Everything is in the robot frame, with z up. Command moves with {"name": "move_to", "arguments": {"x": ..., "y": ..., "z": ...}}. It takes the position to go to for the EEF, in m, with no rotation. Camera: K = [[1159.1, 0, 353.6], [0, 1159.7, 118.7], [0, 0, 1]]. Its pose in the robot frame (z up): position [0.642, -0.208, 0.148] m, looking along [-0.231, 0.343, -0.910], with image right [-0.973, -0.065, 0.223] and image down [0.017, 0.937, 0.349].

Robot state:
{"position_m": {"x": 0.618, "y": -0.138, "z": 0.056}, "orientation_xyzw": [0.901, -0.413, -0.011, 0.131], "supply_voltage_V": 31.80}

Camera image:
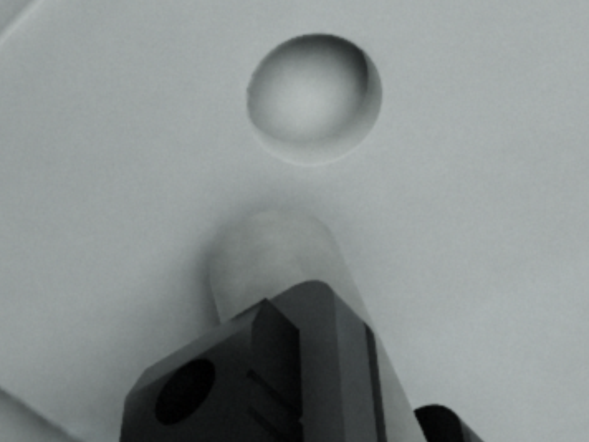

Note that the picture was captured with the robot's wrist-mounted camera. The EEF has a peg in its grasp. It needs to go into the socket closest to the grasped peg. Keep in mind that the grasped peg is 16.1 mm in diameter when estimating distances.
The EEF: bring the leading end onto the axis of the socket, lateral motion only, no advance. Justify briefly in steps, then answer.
Now at {"x": 0.618, "y": -0.138, "z": 0.056}
Move by {"x": -0.006, "y": -0.018, "z": 0.000}
x: 0.618 - 0.006 = 0.612
y: -0.138 - 0.018 = -0.156
z: 0.056 + 0.000 = 0.056
=> {"name": "move_to", "arguments": {"x": 0.612, "y": -0.156, "z": 0.056}}
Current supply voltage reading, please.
31.80 V
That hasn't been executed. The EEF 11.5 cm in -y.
{"name": "move_to", "arguments": {"x": 0.618, "y": -0.253, "z": 0.056}}
